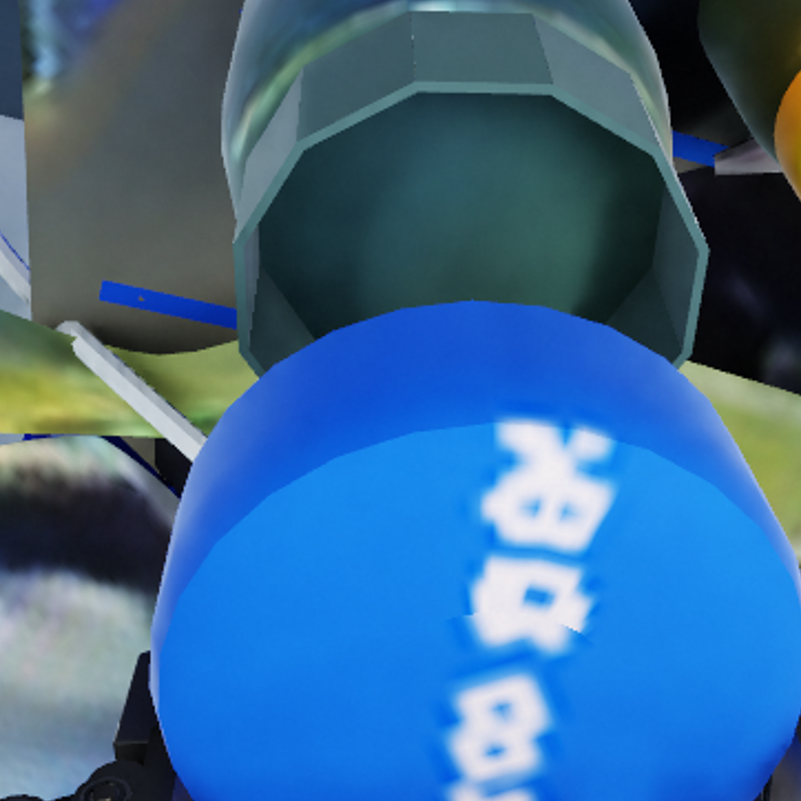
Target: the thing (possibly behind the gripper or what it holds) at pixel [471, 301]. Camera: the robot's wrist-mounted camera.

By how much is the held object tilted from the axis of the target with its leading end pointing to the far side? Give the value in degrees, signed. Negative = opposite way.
7

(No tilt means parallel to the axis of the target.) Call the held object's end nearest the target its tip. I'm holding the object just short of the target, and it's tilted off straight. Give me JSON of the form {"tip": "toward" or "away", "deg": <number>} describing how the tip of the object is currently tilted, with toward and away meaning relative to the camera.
{"tip": "away", "deg": 7}

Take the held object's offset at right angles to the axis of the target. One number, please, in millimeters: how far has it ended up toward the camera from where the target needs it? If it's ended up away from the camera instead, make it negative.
-18.2 mm

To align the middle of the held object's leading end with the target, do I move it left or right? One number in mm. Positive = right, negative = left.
4.2

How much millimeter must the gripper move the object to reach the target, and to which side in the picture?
4.2 mm to the right
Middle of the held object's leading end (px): (468, 559)
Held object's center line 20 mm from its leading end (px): (479, 663)
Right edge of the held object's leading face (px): (755, 525)
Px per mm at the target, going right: 7.2
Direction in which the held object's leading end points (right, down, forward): [-0.06, -0.45, 0.89]
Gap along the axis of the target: 32.1 mm
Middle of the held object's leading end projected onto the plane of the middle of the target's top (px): (453, 408)
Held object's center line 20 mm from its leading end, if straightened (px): (479, 679)
